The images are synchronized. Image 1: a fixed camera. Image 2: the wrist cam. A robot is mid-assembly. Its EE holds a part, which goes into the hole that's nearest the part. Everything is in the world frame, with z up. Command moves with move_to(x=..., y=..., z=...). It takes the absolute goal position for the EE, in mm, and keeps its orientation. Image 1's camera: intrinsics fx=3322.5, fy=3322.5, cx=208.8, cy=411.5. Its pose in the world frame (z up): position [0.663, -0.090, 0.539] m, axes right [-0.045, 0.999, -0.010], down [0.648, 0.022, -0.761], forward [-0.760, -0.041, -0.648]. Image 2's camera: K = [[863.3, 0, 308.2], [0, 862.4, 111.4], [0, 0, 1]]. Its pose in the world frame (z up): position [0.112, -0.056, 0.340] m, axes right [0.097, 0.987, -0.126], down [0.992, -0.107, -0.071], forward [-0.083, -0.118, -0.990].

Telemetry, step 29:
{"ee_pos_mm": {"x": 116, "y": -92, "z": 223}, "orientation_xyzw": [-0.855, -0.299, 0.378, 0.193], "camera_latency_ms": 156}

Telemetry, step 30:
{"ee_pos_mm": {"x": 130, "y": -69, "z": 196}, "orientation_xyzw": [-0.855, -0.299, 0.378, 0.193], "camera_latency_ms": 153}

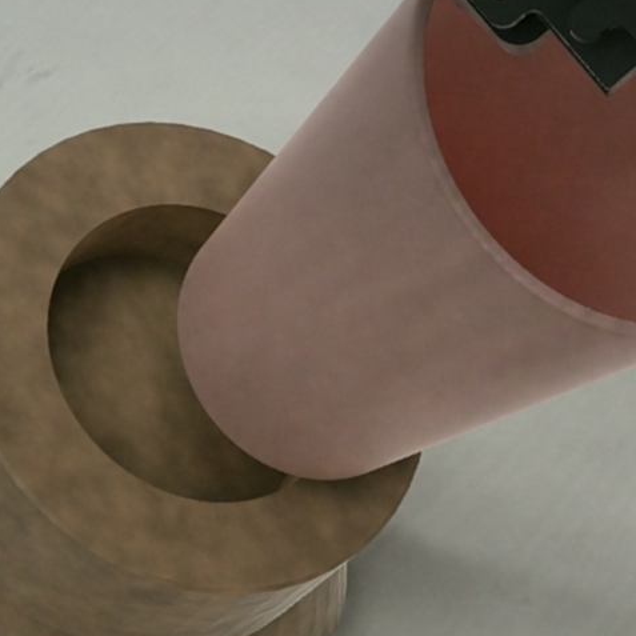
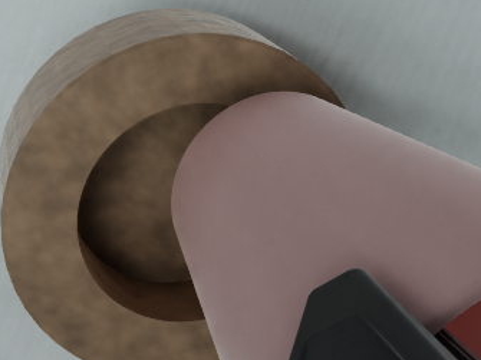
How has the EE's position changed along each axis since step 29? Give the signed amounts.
{"x": 14, "y": 23, "z": -27}
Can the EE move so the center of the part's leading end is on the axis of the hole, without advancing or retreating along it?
move_to(x=138, y=-89, z=203)
